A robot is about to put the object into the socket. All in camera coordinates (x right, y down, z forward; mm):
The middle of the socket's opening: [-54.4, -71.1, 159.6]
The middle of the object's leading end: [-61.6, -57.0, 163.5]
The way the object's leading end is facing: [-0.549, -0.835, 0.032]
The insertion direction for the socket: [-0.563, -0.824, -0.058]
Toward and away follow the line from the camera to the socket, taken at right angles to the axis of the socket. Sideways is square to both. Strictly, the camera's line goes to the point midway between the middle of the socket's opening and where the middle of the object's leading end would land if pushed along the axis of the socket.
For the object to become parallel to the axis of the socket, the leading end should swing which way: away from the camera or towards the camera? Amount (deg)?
5 degrees towards
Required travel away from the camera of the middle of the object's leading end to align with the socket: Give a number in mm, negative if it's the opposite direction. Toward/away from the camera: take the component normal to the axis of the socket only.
-4.4
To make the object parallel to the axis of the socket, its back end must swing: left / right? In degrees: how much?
1 degree right
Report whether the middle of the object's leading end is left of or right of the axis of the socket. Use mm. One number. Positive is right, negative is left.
-13.7
